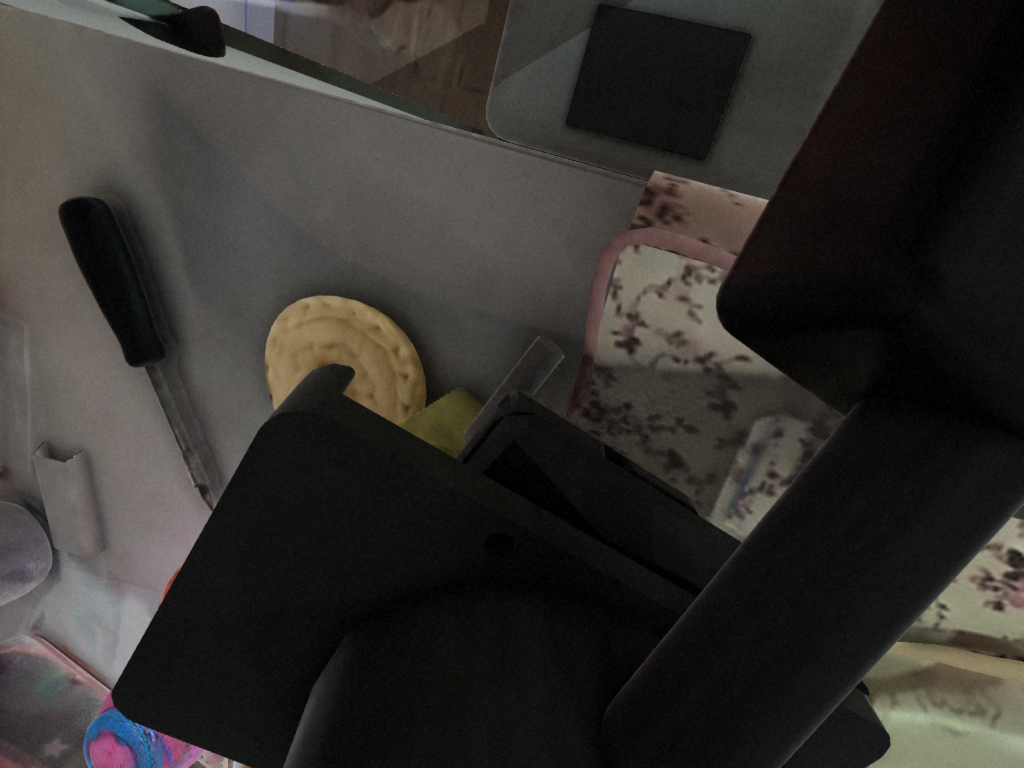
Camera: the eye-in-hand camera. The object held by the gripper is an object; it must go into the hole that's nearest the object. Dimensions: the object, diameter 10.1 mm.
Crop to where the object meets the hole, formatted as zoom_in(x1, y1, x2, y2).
zoom_in(400, 340, 570, 510)
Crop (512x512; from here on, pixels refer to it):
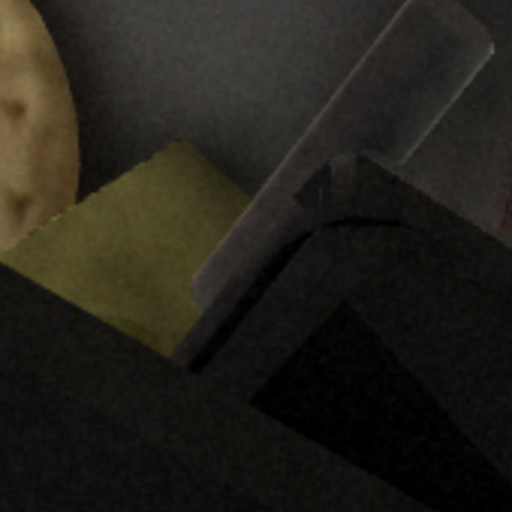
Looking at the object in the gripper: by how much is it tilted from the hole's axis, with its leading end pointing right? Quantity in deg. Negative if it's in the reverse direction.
1
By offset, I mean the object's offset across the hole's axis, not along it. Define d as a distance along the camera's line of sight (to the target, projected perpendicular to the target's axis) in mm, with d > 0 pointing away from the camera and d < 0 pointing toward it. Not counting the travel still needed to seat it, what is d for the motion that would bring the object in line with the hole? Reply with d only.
-8
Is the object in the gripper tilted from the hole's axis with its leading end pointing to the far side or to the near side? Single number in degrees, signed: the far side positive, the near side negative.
-1
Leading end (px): (221, 314)
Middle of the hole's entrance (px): (133, 367)
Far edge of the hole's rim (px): (158, 336)
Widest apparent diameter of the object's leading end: 90 px
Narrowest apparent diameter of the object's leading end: 46 px
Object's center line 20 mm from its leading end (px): (321, 188)
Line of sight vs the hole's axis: 55 deg
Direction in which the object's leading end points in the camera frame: [-0.57, 0.72, 0.40]
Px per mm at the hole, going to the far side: 5.3
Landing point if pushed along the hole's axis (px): (187, 357)
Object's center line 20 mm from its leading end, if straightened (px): (322, 191)
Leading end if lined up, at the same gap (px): (168, 323)
